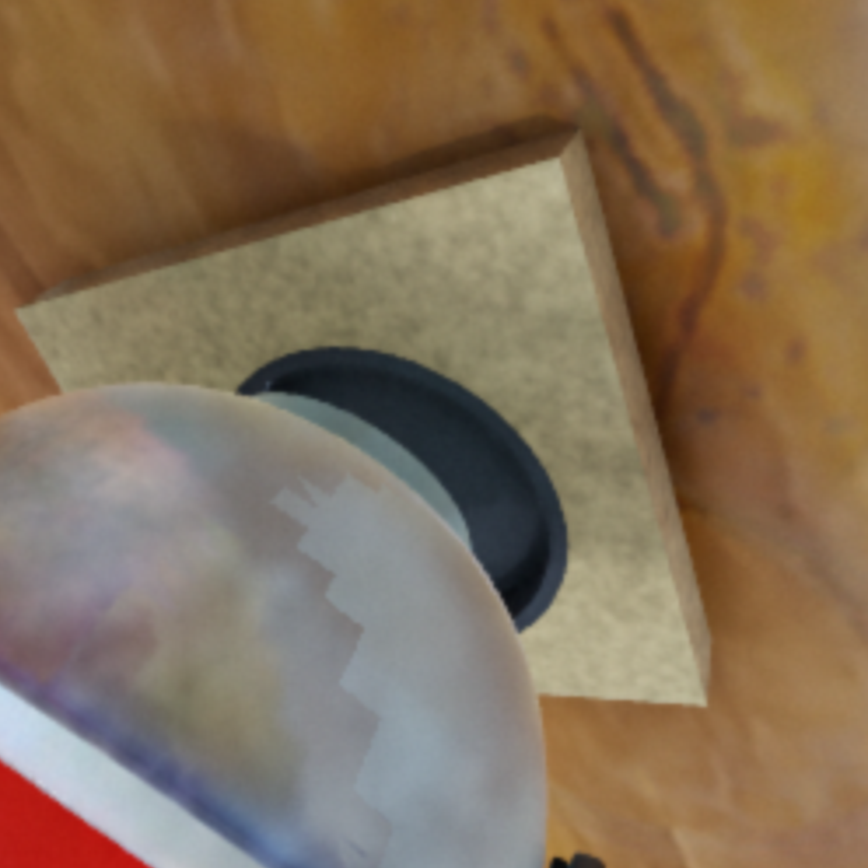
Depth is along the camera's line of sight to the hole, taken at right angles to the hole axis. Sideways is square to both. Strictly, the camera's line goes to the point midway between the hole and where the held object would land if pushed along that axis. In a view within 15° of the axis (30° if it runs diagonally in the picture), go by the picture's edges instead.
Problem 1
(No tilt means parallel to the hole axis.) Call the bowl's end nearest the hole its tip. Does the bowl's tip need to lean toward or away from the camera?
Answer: It needs to lean away from the camera.
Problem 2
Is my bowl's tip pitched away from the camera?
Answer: No.
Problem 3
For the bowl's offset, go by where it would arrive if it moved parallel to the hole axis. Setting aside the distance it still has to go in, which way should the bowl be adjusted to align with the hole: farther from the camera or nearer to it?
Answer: Farther
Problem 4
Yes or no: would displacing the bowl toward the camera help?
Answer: No
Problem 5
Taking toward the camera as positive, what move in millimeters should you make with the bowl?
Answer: -26.6 mm
